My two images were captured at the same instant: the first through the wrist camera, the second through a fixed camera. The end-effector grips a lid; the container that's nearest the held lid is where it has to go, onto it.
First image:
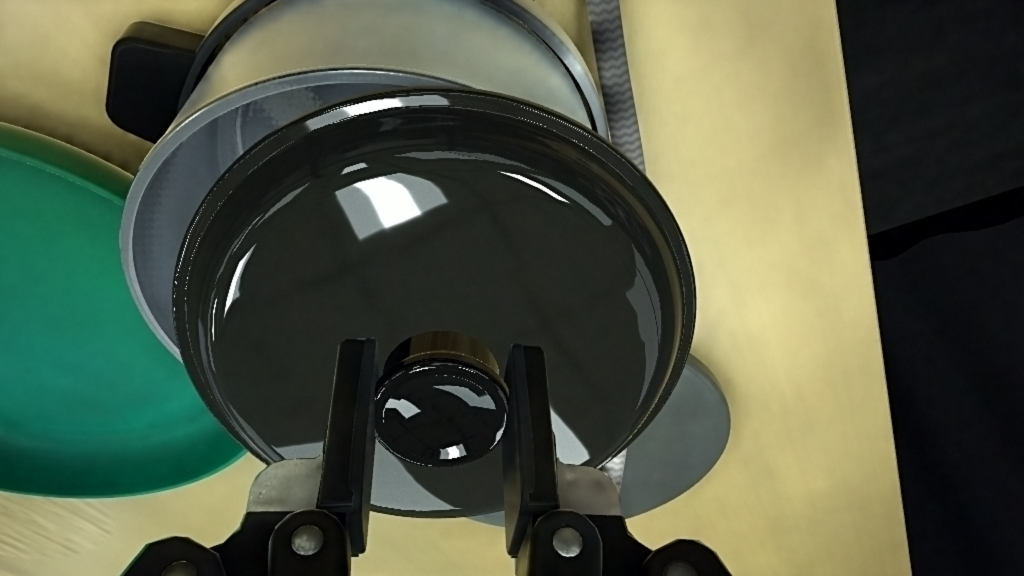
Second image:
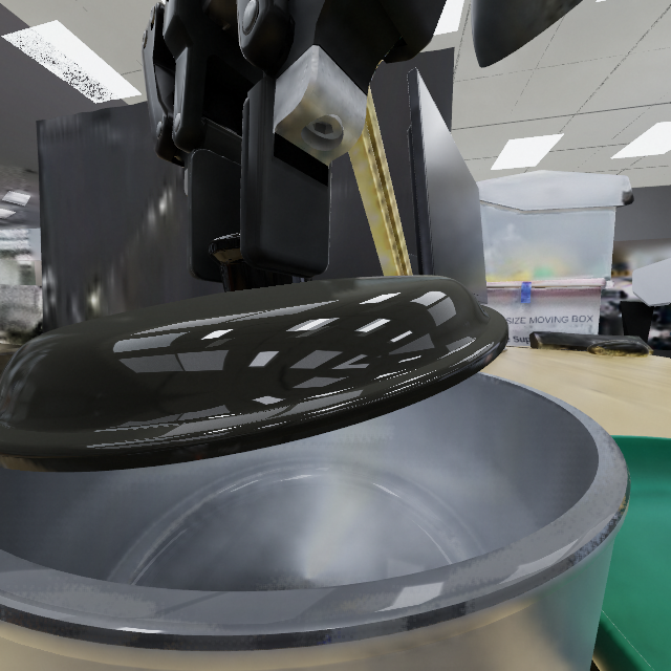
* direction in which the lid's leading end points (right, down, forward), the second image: [0.13, 0.97, 0.21]
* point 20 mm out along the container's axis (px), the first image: [378, 359]
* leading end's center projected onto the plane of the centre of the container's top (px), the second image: [278, 374]
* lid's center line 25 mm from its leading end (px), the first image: [440, 408]
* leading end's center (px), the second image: [278, 334]
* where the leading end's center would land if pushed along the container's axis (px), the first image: [443, 299]
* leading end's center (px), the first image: [442, 337]
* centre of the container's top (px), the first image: [384, 297]
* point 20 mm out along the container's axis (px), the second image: [310, 310]
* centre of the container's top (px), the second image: [309, 382]
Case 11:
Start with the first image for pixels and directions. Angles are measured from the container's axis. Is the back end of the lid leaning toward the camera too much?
Yes
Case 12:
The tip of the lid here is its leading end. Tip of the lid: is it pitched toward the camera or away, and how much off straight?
Away, 12°
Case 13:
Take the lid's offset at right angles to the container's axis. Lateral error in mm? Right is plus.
14.5 mm
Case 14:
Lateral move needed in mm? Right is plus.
-14.5 mm
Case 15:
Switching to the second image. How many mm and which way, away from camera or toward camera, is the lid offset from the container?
11.2 mm away from the camera.
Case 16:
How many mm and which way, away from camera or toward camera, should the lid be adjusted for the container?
11.2 mm toward the camera.
